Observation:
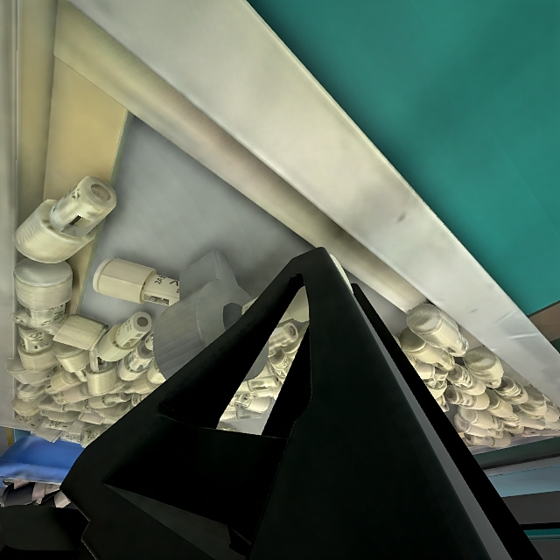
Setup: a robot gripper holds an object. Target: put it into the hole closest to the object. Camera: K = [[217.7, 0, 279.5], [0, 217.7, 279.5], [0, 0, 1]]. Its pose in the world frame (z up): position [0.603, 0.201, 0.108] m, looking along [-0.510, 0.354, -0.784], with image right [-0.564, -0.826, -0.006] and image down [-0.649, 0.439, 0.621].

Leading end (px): [250, 319]
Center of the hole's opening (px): [239, 325]
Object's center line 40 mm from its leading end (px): [330, 281]
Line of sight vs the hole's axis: 55 degrees
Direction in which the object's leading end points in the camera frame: [-0.80, 0.44, 0.41]
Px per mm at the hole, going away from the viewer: 1.3
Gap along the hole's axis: 6 mm
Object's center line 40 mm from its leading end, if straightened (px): [332, 280]
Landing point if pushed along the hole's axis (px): [239, 325]
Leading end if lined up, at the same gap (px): [250, 319]
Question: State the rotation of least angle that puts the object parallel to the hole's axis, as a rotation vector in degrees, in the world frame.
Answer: [3, 0, -2]
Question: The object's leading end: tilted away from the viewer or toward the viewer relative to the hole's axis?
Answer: Away
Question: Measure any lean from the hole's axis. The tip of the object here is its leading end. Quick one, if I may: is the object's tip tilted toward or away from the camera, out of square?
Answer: Away
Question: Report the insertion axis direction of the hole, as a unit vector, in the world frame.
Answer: [0.00, 1.00, 0.00]
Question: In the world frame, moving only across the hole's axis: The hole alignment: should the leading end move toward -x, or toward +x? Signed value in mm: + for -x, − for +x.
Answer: 0
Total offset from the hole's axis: 0 mm
